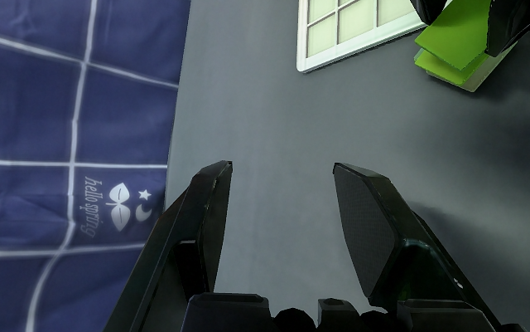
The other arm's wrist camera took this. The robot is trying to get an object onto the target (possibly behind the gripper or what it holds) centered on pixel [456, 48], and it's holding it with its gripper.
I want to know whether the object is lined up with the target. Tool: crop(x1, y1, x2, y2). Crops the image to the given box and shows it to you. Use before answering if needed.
crop(330, 0, 530, 200)
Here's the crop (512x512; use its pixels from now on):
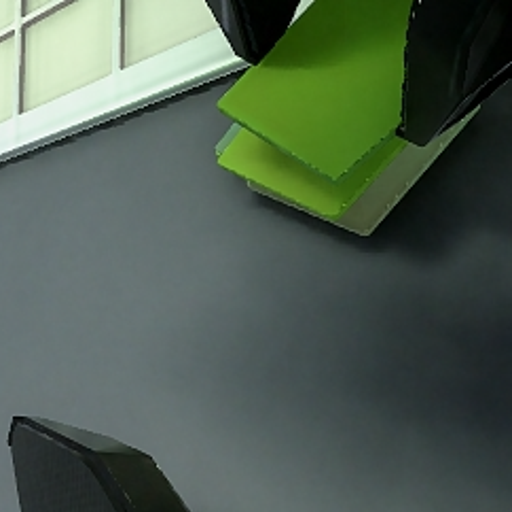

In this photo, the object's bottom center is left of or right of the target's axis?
Right

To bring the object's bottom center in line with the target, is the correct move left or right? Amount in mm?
Left, 5.1 mm

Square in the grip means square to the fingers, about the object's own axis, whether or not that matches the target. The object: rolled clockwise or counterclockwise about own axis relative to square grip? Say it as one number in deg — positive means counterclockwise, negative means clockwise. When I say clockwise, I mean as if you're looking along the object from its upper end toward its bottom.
0

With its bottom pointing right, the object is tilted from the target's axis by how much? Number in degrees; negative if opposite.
-6

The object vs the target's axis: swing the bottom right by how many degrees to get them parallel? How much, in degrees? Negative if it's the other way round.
6

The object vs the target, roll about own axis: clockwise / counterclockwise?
Clockwise

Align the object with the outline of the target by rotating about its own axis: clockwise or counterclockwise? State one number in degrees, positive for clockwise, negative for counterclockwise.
-7

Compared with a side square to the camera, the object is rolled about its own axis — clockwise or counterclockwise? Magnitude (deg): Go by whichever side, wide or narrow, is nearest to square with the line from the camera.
Counterclockwise, 35 degrees
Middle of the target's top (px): [324, 123]
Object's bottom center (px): [344, 80]
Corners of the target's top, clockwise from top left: [315, 31], [464, 73], [332, 218], [214, 162]
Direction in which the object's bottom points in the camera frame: [0.68, 0.09, 0.73]
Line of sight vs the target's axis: 27 degrees
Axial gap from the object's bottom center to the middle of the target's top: 13.1 mm
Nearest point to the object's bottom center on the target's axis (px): [306, 94]
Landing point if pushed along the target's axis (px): [360, 110]
